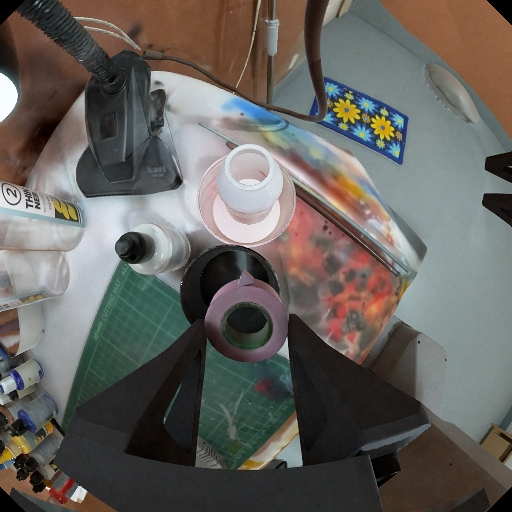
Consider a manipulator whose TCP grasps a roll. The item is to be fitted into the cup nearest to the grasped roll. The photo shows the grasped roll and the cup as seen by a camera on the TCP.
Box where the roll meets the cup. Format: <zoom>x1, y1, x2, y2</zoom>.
<zoom>150, 160, 370, 380</zoom>
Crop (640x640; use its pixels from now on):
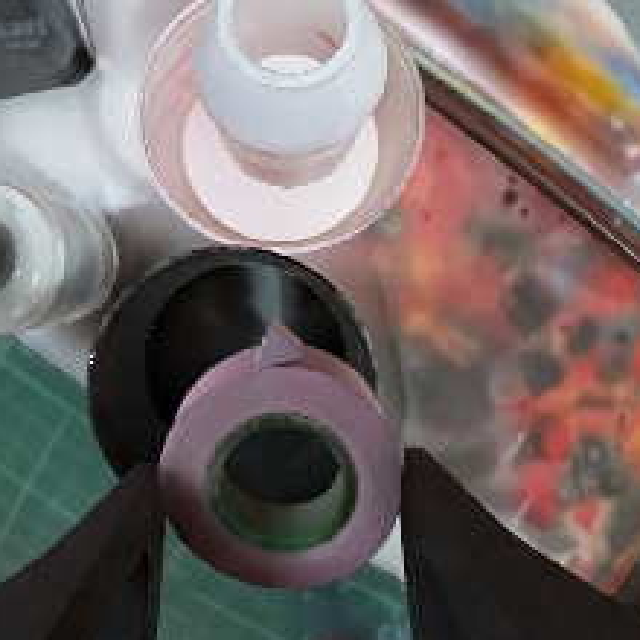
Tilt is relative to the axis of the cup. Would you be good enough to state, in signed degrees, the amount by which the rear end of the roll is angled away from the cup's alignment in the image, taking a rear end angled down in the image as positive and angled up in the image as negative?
+4°
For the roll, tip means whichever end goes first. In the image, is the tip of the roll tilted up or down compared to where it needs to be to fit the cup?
up
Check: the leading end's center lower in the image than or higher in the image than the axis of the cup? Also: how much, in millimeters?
Lower, 7.5 mm
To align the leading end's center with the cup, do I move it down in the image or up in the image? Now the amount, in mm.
Up, 7.5 mm
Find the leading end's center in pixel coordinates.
(280, 449)
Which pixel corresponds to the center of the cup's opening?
(231, 396)
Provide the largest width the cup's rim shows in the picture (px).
287 px
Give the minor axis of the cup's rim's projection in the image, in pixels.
278 px
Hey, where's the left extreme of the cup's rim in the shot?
(90, 393)
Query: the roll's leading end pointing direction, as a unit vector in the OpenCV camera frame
[-0.03, -0.09, 1.00]
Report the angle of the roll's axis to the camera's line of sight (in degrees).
19°
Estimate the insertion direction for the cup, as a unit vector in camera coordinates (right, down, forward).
[-0.03, -0.01, 1.00]
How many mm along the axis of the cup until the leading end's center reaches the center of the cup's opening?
Unclear when looking along the axis: probably 5 to 21 mm. A look from the side would settle it.
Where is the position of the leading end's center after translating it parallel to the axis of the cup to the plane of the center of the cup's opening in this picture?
(281, 430)
